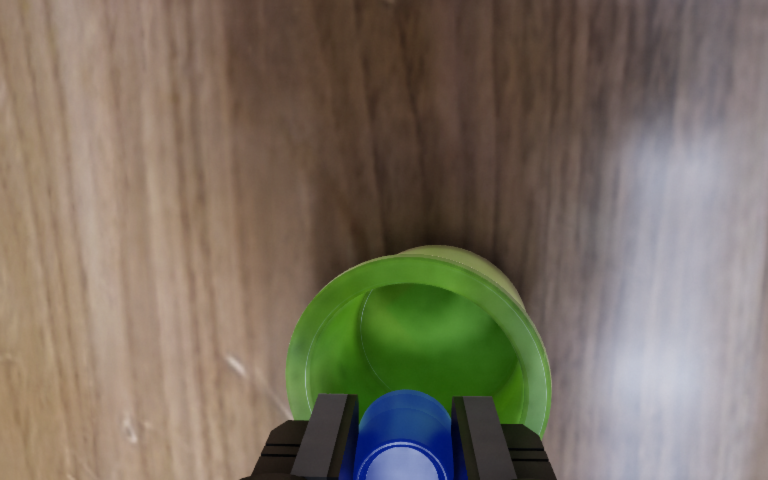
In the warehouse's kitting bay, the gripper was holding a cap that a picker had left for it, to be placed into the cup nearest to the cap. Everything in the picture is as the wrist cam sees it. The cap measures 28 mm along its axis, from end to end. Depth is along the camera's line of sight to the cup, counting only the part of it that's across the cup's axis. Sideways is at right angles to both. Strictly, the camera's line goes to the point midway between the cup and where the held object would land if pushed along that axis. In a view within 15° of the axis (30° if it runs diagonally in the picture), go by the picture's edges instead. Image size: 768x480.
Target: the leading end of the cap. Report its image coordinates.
[406, 436]
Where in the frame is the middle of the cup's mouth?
[413, 389]
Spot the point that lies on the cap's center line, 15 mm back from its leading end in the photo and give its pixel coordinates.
[404, 461]
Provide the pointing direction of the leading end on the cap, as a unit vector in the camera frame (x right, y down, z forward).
[0.05, -0.07, 1.00]
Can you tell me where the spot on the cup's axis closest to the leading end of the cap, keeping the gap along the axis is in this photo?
[411, 394]
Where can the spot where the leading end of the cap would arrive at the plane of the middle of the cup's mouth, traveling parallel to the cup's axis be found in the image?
[408, 430]
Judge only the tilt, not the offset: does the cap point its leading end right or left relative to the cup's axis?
left
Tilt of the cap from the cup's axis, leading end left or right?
left
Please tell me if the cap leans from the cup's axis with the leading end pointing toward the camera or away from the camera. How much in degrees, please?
11.9 deg away
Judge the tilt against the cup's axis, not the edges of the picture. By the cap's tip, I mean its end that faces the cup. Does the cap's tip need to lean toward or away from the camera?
It needs to lean toward the camera.
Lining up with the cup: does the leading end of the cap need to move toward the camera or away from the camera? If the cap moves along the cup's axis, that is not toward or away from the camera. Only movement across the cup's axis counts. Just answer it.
toward
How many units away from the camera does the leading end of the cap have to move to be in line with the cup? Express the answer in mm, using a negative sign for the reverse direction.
-8.5
